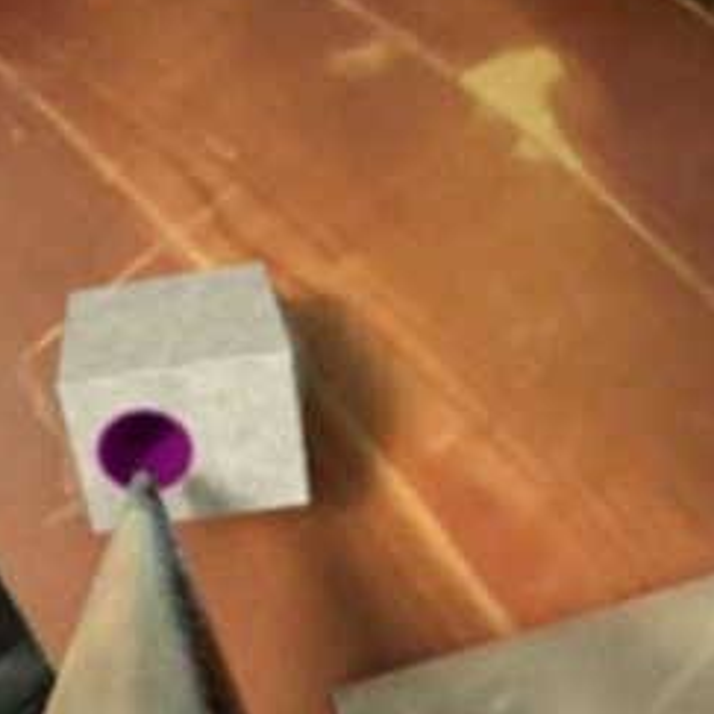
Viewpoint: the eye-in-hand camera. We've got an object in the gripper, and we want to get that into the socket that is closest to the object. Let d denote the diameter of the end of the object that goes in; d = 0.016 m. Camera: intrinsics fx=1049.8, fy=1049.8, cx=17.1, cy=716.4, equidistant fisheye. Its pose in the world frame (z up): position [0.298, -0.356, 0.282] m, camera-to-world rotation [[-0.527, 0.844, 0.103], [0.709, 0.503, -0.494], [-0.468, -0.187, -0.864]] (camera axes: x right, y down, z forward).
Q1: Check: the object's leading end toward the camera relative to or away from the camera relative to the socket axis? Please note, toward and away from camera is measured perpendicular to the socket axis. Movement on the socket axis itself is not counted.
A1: Toward
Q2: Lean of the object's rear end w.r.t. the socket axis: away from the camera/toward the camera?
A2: Away
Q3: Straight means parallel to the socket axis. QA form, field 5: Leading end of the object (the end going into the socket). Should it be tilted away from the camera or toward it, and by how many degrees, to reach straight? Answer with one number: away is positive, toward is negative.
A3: 5°
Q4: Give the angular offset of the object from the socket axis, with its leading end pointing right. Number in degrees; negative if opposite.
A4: 0
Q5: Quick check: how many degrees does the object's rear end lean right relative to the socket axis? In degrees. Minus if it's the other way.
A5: 0
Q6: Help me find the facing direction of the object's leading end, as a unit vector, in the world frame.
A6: [-0.61, -0.65, -0.46]
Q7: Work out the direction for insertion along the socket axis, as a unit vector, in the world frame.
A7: [-0.56, -0.64, -0.53]
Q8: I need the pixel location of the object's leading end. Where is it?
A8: [143, 474]
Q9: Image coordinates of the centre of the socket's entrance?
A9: [144, 451]
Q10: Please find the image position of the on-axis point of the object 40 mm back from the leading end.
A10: [146, 621]
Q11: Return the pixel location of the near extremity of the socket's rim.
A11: [144, 413]
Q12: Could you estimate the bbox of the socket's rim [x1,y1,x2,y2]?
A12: [101, 413, 188, 488]
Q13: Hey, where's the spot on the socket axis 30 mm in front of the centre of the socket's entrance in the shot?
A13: [146, 535]
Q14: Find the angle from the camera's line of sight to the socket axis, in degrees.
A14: 29°
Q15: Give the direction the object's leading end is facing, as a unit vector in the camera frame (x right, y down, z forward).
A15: [0.07, -0.76, 0.65]
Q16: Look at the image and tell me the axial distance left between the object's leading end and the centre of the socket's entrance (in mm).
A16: 13 mm
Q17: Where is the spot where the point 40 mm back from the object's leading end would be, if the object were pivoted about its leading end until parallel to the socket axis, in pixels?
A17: [144, 603]
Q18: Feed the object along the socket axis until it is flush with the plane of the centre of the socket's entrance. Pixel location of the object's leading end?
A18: [143, 440]
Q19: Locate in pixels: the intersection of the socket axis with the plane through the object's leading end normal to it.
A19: [145, 485]
